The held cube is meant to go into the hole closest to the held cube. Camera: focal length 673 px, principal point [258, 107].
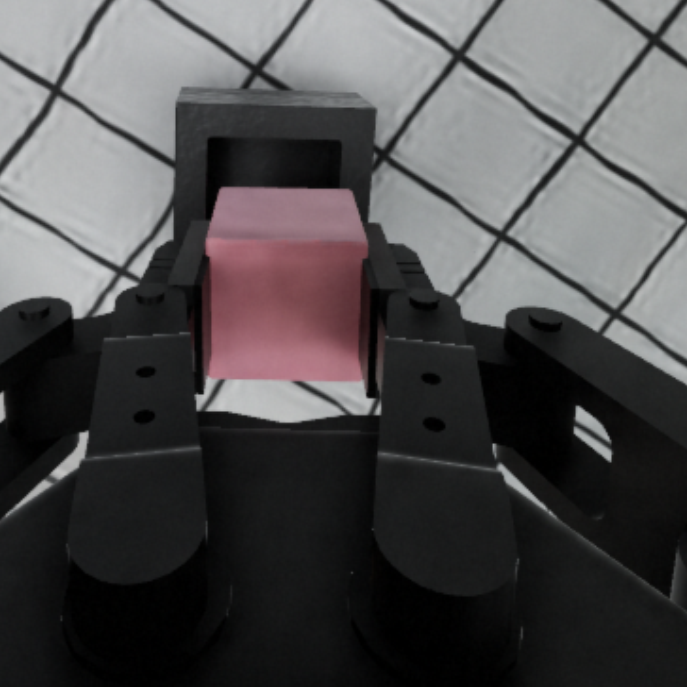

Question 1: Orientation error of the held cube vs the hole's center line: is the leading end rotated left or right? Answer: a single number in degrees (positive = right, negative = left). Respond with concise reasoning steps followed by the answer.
Leading end at [284, 247]
30 mm back along its center line: [285, 306]
If it were straight, that would be at [298, 302]
The difference has a component of 13.8 px left
At about 4.8 px/mm, that's 13.8 / 4.8 = 2.9 mm
Its back end leans asin(2.9 / 30) = 6° that way, so its leading end points right
Answer: +6
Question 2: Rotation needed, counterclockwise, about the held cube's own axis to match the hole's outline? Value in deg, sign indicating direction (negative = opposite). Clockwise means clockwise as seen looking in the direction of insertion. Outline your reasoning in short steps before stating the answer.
Across its leading end, its midline runs from [219, 245] to [350, 248]
Matched to the hole, that would run from [219, 243] to [350, 250]
So it's rolled about 2° counterclockwise
Answer: -2
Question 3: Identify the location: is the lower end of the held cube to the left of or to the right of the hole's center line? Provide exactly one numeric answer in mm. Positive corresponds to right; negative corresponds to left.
+0.4
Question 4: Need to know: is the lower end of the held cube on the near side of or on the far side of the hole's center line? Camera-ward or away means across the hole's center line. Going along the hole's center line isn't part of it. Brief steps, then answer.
Leading end at [284, 247], hole at [272, 201]
Gap along the axis ≈ 12.3 mm
Pushed straight in, it lands at [280, 229]
Its miss has a component of 28.9 px to the far side
Scale that way ≈ 3.54 px/mm
Offset = 28.9 / 3.54 = 8.2 mm
Answer: far side
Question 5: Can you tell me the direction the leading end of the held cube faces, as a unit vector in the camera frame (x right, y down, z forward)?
[0.03, -0.21, 0.98]
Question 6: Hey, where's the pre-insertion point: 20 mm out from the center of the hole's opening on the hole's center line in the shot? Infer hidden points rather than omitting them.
[278, 228]
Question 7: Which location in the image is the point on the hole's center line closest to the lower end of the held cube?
[275, 217]
